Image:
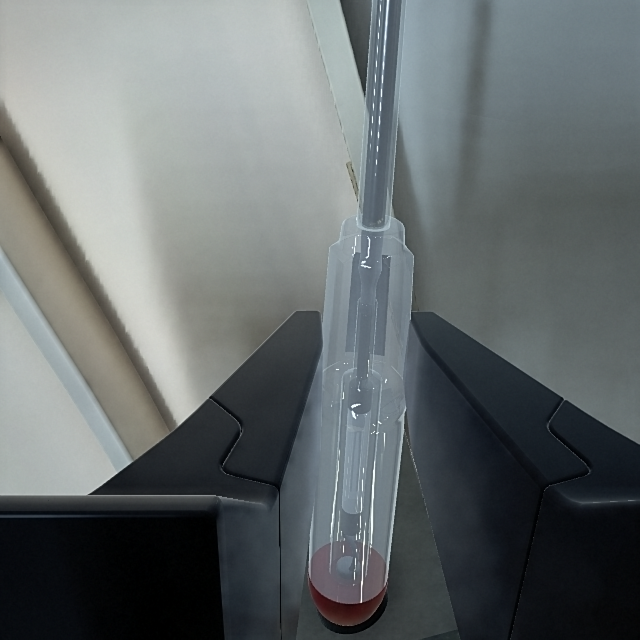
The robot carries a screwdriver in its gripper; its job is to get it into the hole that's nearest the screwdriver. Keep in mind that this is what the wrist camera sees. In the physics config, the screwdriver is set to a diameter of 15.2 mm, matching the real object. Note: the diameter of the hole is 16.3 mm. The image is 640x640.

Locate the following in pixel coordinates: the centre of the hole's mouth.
[351, 599]
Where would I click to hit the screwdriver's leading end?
[345, 601]
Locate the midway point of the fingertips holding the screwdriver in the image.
[351, 342]
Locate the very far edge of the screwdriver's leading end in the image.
[335, 576]
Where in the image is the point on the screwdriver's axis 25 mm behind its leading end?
[352, 505]
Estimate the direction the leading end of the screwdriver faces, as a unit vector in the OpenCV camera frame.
[-0.03, 0.87, 0.49]
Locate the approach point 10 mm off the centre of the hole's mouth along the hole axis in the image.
[339, 571]
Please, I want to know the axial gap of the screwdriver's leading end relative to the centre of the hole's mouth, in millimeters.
15
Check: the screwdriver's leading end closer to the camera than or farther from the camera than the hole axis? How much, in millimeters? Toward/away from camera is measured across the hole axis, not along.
12 mm closer
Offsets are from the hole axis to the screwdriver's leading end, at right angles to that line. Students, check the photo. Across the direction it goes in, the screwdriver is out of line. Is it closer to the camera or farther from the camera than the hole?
Closer
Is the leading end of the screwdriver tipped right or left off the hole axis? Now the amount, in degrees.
18.3° left
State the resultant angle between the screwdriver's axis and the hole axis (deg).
18.5
